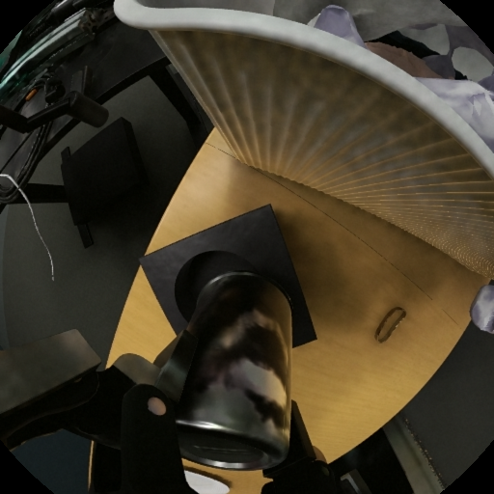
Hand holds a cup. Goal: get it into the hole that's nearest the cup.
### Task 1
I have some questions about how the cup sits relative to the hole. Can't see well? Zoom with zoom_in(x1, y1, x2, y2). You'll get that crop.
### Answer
zoom_in(110, 194, 410, 494)
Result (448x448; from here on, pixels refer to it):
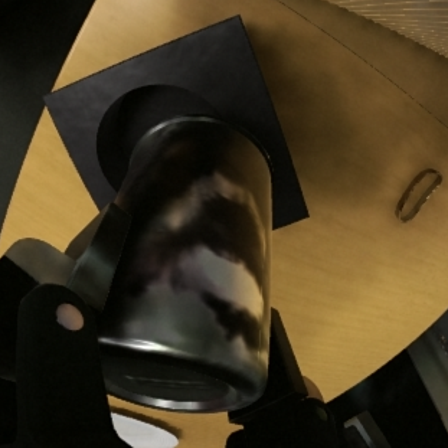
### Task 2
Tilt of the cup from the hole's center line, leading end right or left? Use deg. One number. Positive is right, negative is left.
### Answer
3
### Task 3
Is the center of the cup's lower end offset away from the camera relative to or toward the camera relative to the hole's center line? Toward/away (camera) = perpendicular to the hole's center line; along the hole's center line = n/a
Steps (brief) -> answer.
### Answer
Leading end at (200, 182), hole at (163, 155)
Gap along the axis ≈ 8.3 mm
Pushed straight in, it lands at (201, 173)
Its miss has a component of 9.9 px away from the camera
Scale that way ≈ 1.95 px/mm
Offset = 9.9 / 1.95 = 5.1 mm
=> away
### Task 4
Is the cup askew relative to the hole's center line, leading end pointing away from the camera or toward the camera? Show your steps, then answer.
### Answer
Leading end at (200, 182)
50 mm back along its center line: (183, 268)
If it were straight, that would be at (194, 256)
The difference has a component of 15.0 px away from the camera
At about 2.31 px/mm, that's 15.0 / 2.31 = 6.5 mm
Its rear end leans asin(6.5 / 50) = 7° that way, so its leading end points toward the camera
=> toward
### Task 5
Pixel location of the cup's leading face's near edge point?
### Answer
(217, 115)
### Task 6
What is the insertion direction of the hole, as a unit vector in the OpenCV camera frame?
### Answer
[0.03, -0.16, 0.99]
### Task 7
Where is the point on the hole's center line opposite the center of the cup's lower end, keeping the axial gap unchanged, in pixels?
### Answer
(160, 162)
